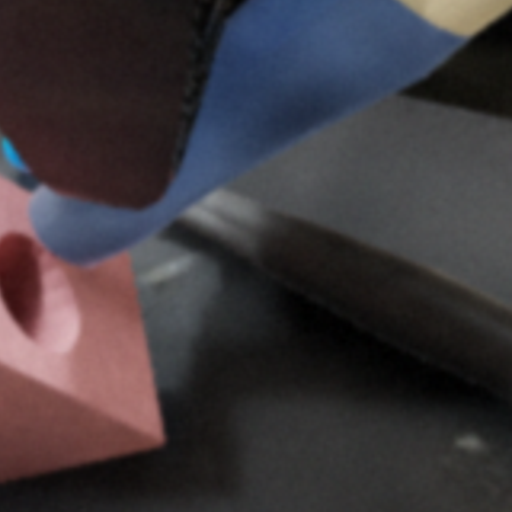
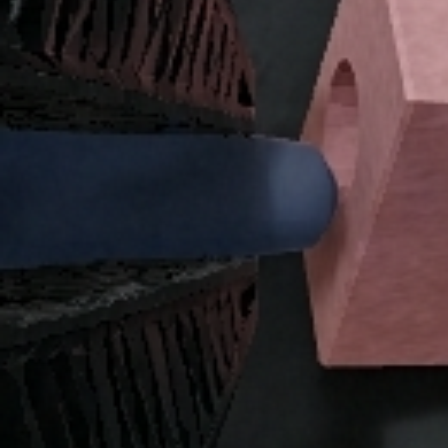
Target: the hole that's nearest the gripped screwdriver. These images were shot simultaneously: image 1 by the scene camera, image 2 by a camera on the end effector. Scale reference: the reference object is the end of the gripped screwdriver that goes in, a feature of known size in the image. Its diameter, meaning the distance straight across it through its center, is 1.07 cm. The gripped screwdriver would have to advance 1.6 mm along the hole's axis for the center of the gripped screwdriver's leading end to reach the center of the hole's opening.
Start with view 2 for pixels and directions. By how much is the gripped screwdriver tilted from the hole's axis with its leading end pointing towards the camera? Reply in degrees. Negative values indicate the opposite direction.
-12
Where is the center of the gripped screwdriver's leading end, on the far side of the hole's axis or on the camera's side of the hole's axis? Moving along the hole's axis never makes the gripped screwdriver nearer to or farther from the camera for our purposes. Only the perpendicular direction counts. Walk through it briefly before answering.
View 2: leading end at [328, 196], hole at [341, 131]
View 1: leading end at [51, 239], hole at [36, 290]
Let g be the gap along the axis, d the offset away from view 2's camera, and s the offset downward in view 2
s ≈ 5.8 mm
In view 2 it looks 0.9 mm out along the axis: 0.97 g + 0.22 d = 0.9
In view 1 it looks -4.5 mm across the axis (down is positive): 0.95 d - 0.3 s = -4.5
Solving: g = 1.6 mm, d = -2.9 mm
Answer: Camera's side
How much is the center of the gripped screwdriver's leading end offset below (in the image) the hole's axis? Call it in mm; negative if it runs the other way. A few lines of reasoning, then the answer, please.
Leading end at [328, 196], hole at [341, 131]
Gap along the axis ≈ 1.6 mm
Pushed straight in, it lands at [346, 196]
Its miss has a component of 64.8 px down in the image
Scale that way ≈ 11.26 px/mm
Offset = 64.8 / 11.26 = 5.8 mm
Answer: +5.8
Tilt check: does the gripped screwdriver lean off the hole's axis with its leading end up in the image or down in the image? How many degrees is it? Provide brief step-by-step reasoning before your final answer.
Leading end at [328, 196]
20 mm back along its center line: [94, 195]
If it were straight, that would be at [81, 191]
The difference has a component of 3.3 px down in the image
At about 12.12 px/mm, that's 3.3 / 12.12 = 0.3 mm
Its tail end leans asin(0.3 / 20) = 1° that way, so its leading end points up in the image
Answer: Up, 1°
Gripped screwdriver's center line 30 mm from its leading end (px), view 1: [274, 75]
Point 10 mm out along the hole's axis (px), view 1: [119, 261]
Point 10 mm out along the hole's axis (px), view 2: [223, 127]
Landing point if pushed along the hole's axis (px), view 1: [39, 243]
